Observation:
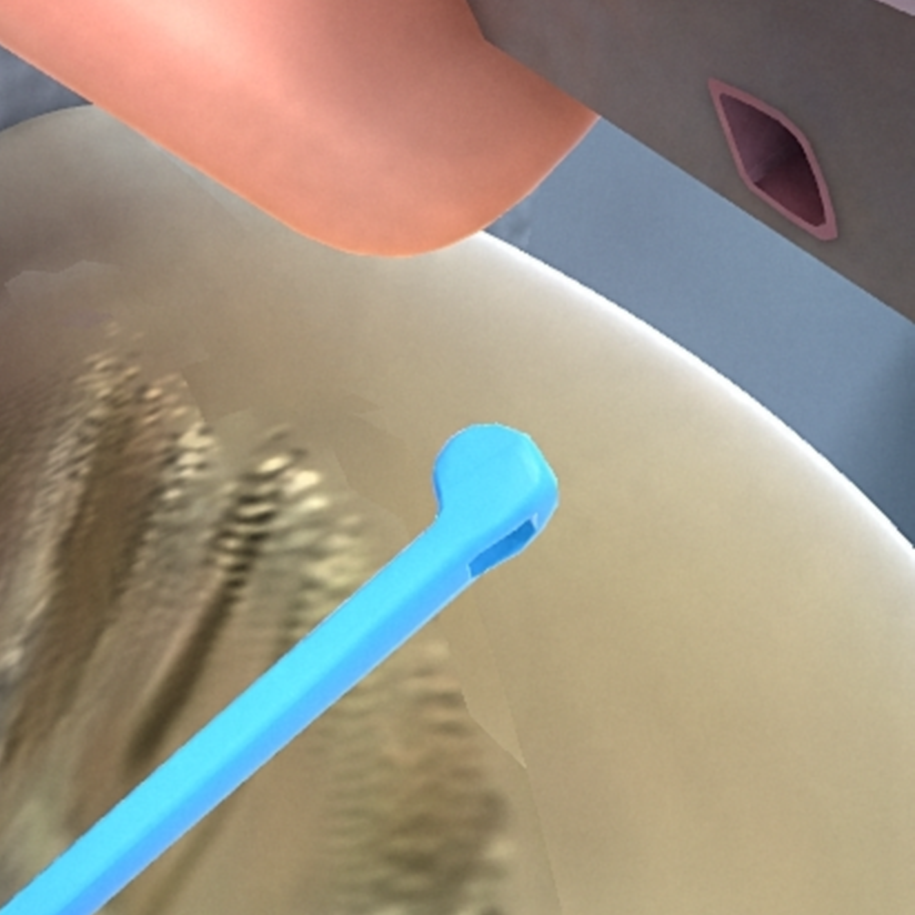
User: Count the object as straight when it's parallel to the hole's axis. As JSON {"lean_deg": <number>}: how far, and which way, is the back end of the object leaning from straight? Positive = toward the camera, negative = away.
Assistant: {"lean_deg": 7}
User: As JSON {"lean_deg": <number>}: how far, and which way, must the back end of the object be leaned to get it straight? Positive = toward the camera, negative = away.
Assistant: {"lean_deg": -7}
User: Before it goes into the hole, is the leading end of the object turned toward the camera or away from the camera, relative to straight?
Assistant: away
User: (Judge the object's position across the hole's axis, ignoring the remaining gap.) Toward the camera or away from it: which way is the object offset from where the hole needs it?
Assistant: Toward
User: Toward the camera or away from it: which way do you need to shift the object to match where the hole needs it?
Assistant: Away
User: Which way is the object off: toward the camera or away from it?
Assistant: Toward the camera, 9.6 mm.
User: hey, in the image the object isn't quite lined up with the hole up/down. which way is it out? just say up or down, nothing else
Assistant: down
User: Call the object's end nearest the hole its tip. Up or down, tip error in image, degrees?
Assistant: Up 3°
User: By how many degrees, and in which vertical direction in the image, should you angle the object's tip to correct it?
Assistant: 3° down
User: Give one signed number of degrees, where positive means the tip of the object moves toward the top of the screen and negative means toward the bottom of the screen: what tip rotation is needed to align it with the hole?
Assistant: -3
